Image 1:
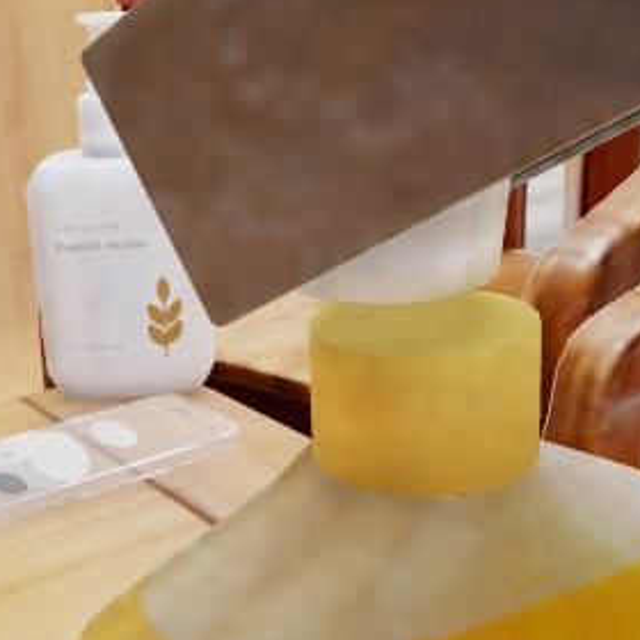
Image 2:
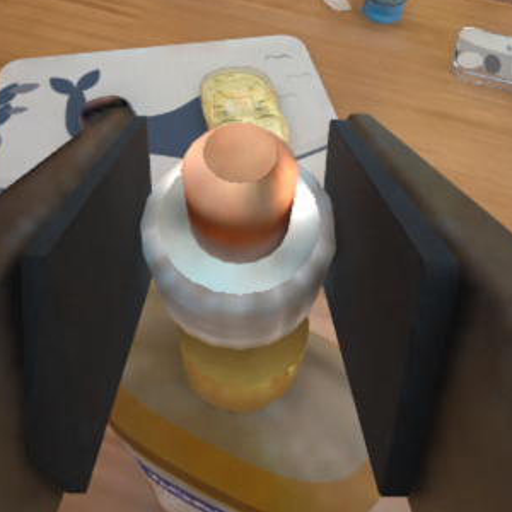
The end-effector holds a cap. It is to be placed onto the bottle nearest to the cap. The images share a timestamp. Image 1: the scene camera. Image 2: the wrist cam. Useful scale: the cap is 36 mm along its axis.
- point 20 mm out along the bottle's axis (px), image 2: [247, 266]
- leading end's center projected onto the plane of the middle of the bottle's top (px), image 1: [358, 311]
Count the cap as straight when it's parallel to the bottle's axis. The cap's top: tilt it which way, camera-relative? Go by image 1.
Away from the camera.
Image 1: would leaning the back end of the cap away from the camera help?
yes
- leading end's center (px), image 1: [356, 249]
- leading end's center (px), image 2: [239, 267]
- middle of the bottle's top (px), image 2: [243, 321]
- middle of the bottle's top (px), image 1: [423, 318]
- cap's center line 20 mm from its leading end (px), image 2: [239, 215]
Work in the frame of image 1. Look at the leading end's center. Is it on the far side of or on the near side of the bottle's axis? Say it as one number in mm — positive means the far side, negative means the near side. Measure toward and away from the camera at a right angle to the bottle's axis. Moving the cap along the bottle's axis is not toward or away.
+3.1
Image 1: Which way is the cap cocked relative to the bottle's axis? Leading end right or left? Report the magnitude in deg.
6 degrees left
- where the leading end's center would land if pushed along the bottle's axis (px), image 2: [238, 286]
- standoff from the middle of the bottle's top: 7.1 mm
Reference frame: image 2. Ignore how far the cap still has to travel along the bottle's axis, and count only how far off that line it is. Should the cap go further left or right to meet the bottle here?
right
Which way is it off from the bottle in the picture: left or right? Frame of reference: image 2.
Left
